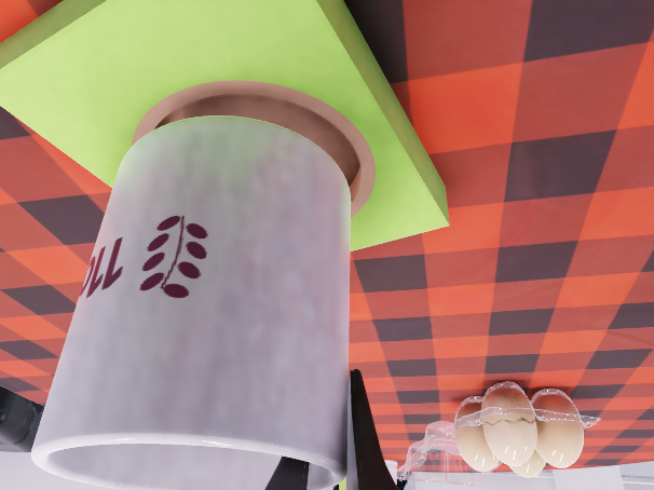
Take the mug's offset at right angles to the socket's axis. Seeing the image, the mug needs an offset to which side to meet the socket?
The right
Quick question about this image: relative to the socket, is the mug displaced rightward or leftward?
It's displaced leftward.
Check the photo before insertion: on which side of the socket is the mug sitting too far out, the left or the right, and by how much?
The left, 5.5 mm
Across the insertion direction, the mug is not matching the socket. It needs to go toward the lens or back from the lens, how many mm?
Back from the lens, 9.3 mm.
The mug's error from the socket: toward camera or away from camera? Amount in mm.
Toward camera, 9.3 mm.
